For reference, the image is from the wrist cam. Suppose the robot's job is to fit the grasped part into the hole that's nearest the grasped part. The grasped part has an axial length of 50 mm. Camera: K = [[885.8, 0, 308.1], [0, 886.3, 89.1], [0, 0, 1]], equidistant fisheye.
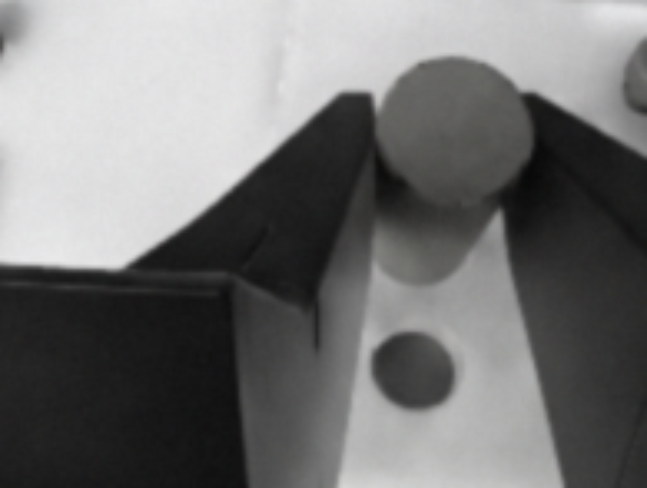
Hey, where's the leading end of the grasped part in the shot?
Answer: [418, 235]

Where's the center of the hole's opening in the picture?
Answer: [418, 362]

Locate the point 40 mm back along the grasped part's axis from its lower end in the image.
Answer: [446, 156]

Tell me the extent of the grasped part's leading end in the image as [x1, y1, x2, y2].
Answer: [366, 185, 470, 286]

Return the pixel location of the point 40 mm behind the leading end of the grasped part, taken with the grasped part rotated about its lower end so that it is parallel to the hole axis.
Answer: [452, 129]

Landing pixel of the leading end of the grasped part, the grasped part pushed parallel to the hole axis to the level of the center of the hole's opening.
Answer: [404, 280]

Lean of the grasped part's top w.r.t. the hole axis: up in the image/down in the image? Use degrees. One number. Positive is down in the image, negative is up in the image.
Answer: 4.6

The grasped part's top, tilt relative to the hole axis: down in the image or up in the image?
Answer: down

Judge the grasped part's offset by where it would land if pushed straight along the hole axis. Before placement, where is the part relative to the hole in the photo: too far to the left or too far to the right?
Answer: It's too far to the left.

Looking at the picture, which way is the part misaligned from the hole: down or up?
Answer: Up

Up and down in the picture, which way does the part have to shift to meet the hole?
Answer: Down
